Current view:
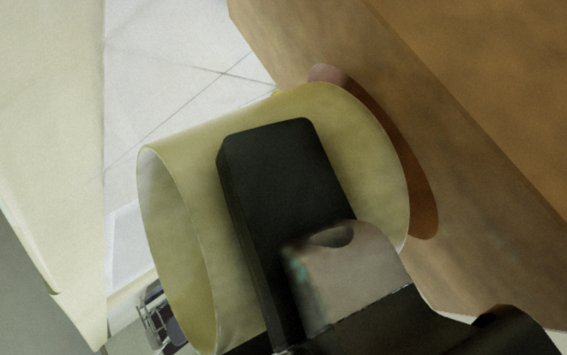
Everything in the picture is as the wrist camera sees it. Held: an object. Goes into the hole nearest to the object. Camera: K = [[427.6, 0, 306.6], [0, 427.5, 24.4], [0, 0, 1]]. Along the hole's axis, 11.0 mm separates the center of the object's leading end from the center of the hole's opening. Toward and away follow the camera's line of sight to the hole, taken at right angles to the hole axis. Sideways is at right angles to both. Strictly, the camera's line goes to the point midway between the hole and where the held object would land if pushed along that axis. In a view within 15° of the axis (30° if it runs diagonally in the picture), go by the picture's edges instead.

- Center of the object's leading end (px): (336,170)
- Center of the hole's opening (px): (362,149)
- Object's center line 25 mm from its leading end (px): (267,206)
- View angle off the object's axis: 57.3°
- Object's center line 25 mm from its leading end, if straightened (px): (267,221)
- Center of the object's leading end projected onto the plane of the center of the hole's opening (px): (364,150)

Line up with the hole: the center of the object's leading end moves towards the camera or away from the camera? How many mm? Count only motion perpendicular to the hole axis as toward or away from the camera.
1 mm away

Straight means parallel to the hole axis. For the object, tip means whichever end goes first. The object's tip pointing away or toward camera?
away

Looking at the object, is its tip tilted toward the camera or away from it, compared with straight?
away

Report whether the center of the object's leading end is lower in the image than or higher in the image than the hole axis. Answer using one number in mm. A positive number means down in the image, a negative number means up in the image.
1
